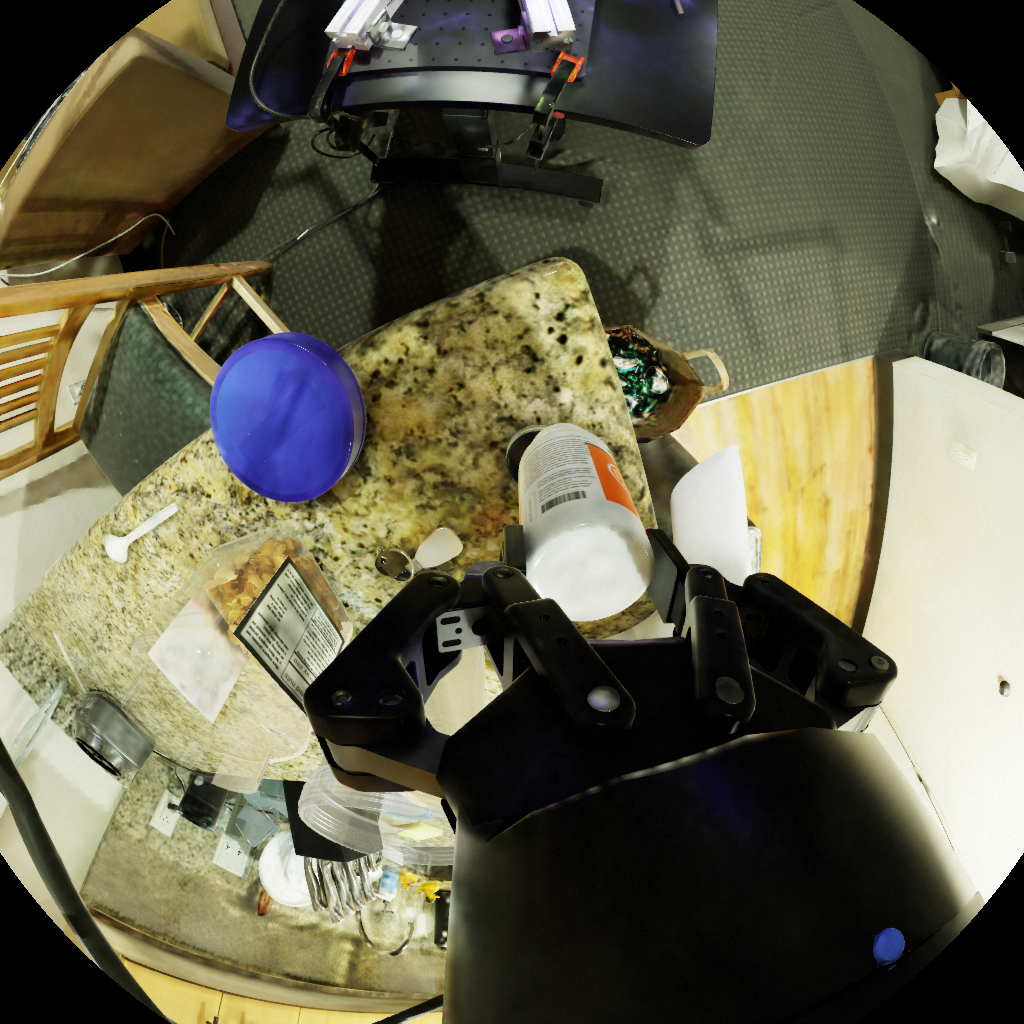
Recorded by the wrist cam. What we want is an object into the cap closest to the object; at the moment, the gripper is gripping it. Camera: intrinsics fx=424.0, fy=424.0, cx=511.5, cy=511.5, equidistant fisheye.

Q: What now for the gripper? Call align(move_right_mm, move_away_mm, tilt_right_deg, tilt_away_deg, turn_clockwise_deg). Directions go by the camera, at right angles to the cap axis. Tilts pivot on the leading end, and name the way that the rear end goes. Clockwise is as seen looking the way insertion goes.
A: align(-14.6, 9.1, 0, -5, 0)
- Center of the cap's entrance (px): (538, 461)
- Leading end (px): (562, 453)
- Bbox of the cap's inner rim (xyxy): [508, 432, 569, 489]
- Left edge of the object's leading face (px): (530, 458)
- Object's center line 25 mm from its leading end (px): (567, 474)
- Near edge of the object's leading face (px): (557, 423)
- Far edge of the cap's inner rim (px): (544, 489)
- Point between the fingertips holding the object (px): (582, 545)
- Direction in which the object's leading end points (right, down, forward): [0.00, -0.56, 0.83]
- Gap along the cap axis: 15.8 mm
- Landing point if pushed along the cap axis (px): (560, 443)
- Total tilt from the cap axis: 5°
